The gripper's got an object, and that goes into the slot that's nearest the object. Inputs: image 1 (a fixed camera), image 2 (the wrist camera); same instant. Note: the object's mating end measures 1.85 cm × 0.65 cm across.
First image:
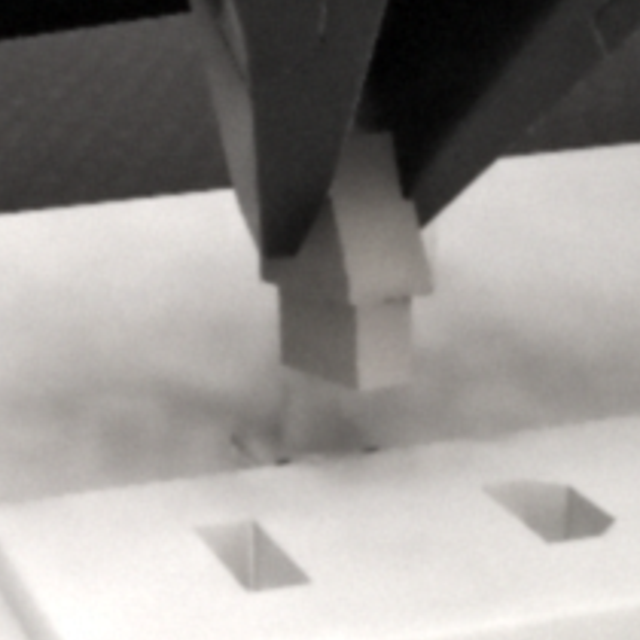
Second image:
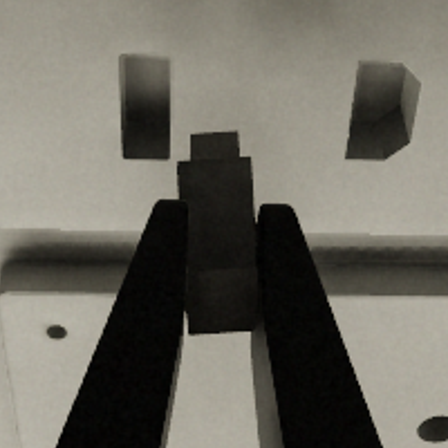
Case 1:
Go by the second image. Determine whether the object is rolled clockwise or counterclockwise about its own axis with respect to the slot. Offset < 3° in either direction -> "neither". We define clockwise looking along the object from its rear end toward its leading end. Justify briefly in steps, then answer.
Across its leading end, its midline runs from (196, 191) to (242, 188)
Matched to the slot, that would run from (196, 189) to (242, 190)
So it's rolled about 6° counterclockwise
=> Counterclockwise
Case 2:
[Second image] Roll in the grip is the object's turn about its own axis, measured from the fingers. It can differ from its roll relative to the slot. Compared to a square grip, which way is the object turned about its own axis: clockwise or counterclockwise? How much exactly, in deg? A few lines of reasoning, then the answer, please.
Across its leading end, its midline runs from (196, 191) to (242, 188)
Square in the fingers, that would run from (196, 189) to (242, 190)
So it's rolled about 7° counterclockwise
=> Counterclockwise, 7°
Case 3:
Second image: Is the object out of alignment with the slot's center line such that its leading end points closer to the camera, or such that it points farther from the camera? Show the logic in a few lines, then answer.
Leading end at (219, 190)
20 mm back along its center line: (221, 273)
If it were straight, that would be at (221, 290)
The difference has a component of 15.4 px closer to the camera
At about 5.68 px/mm, that's 15.4 / 5.68 = 2.7 mm
Its rear end leans asin(2.7 / 20) = 8° that way, so its leading end points farther from the camera
=> Farther
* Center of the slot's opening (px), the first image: (250, 552)
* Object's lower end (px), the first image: (345, 373)
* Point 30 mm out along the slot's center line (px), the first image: (250, 294)
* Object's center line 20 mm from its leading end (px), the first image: (339, 188)
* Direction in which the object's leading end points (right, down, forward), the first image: [0.09, 0.94, 0.33]
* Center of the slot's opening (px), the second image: (145, 109)
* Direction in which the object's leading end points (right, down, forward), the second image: [-0.05, -0.57, 0.82]
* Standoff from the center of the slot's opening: 19.6 mm
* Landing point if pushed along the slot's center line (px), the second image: (217, 109)
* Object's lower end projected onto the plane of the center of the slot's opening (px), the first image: (341, 537)
